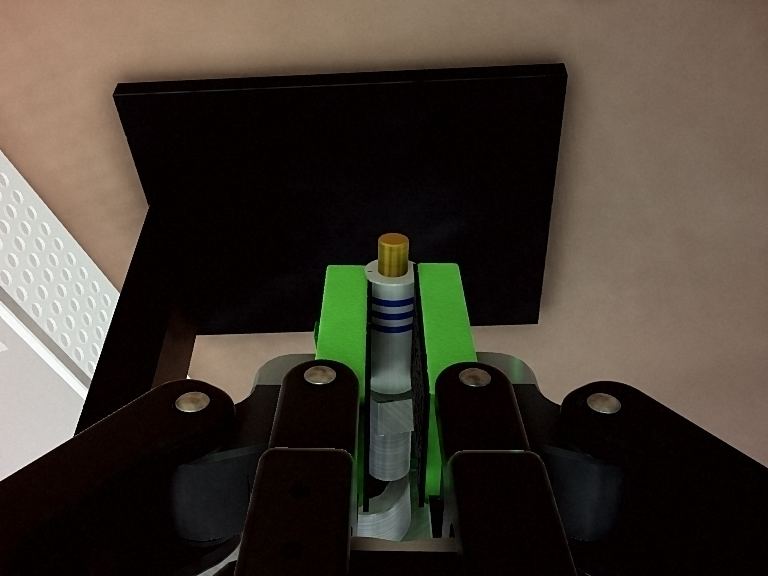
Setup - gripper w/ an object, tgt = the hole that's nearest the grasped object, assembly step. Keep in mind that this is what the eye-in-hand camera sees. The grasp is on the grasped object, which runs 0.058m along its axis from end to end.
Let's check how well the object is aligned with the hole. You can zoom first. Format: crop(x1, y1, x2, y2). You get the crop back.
crop(250, 310, 500, 560)
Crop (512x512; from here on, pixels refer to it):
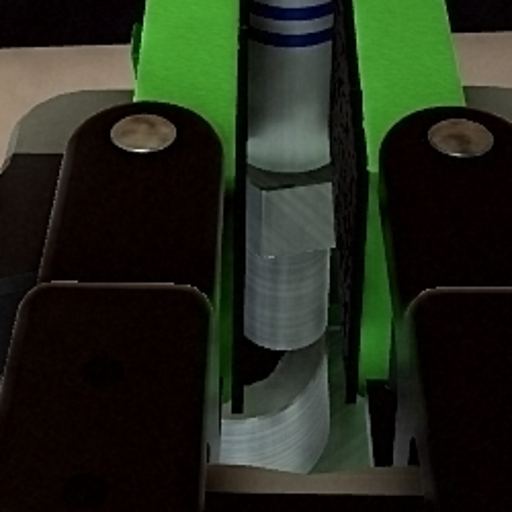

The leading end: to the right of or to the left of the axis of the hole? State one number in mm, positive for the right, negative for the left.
5.2

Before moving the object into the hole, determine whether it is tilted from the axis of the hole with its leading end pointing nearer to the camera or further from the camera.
nearer

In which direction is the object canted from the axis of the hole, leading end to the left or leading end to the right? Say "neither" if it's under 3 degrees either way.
left

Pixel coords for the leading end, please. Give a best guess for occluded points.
(282, 322)

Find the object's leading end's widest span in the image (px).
89

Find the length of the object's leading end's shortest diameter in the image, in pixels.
60

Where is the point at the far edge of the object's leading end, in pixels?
(278, 293)

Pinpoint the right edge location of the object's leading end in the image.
(326, 320)

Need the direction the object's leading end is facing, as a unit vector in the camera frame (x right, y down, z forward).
[-0.02, 0.88, 0.48]

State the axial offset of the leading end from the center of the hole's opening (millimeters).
4.4

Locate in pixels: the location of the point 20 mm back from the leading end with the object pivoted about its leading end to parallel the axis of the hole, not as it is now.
(273, 211)

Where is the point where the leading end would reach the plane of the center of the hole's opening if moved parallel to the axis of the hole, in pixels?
(284, 344)

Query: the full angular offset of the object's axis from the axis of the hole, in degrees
15.2
